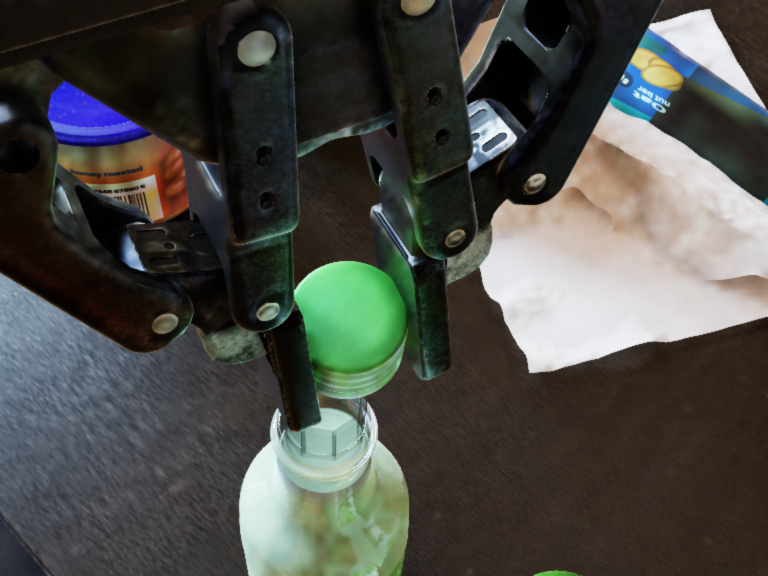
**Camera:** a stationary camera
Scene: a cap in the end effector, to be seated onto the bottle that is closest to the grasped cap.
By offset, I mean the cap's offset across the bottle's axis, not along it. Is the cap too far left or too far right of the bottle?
right
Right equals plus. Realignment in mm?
-4.7 mm
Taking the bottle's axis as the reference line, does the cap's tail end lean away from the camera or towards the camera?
Towards
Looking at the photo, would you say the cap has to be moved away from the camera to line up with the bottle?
No
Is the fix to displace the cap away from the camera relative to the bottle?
No
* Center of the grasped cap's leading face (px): [345, 344]
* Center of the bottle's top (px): [324, 396]
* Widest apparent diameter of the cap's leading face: 115 px
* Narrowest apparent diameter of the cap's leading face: 108 px
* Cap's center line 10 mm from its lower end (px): [347, 328]
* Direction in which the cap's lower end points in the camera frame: [-0.07, 0.39, 0.92]
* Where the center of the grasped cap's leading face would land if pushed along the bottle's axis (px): [345, 365]
